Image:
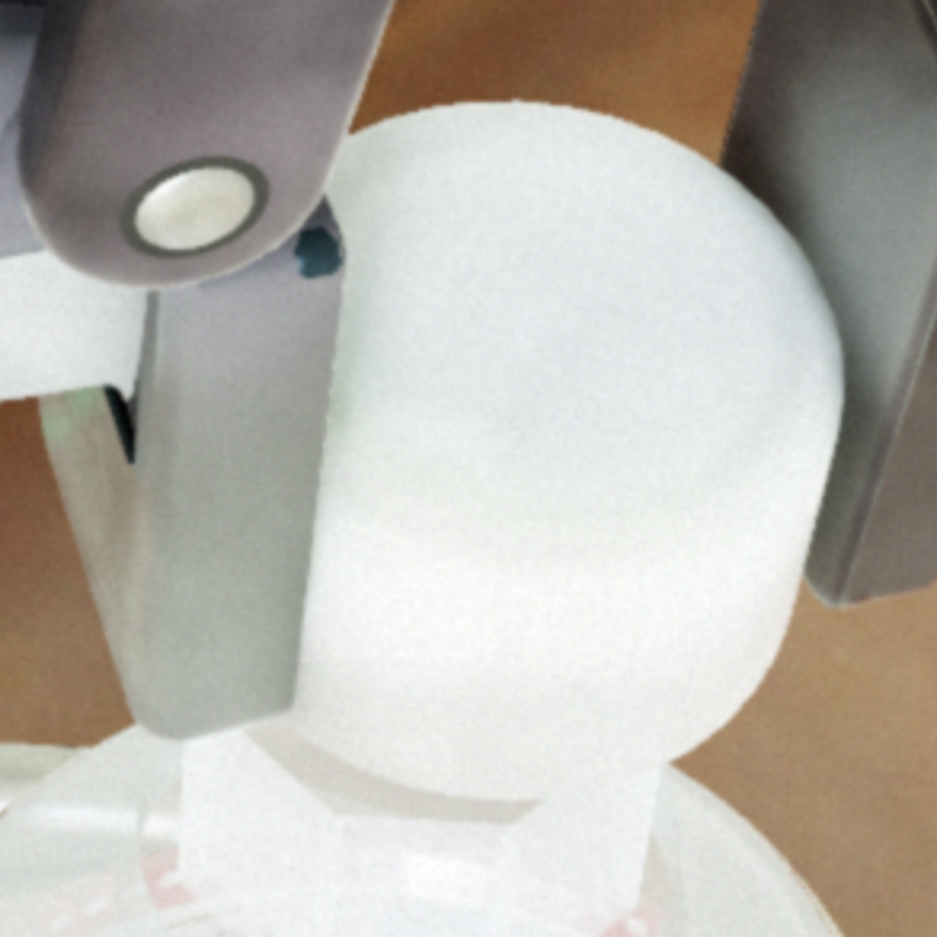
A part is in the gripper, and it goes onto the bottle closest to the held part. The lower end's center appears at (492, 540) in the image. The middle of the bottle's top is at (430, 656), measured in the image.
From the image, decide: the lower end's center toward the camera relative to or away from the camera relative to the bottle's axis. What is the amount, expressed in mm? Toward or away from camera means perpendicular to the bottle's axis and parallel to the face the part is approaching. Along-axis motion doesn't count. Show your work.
Lower end at (492, 540), bottle at (430, 656)
Gap along the axis ≈ 4.6 mm
Pushed straight on, it lands at (484, 602)
Its miss has a component of 59.7 px away from the camera
Scale that way ≈ 15.5 px/mm
Offset = 59.7 / 15.5 = 3.9 mm
So: Away, 3.9 mm

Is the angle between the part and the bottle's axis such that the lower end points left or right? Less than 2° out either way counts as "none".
Left

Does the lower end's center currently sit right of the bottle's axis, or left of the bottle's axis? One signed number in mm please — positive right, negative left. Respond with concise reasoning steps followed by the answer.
Lower end at (492, 540), bottle at (430, 656)
Gap along the axis ≈ 4.6 mm
Pushed straight on, it lands at (484, 602)
Its miss has a component of 47.4 px right
Scale that way ≈ 20.4 px/mm
Offset = 47.4 / 20.4 = 2.3 mm
So: +2.3

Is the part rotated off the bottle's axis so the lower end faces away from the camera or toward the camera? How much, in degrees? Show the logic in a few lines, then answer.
If it were straight, the part would be seen about 42° from end-on
It's seen about 36° from end-on
Its back end leans 42 - 36 = 6° toward the camera, so its lower end points away from the camera
So: Away, 6°

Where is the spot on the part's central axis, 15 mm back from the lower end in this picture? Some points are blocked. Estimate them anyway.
(530, 352)

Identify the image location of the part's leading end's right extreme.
(795, 582)

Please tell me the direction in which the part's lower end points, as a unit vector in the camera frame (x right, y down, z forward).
[-0.17, 0.63, 0.75]

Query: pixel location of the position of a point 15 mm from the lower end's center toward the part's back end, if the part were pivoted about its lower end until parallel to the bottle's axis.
(519, 324)

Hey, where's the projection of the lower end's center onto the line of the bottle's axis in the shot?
(437, 594)
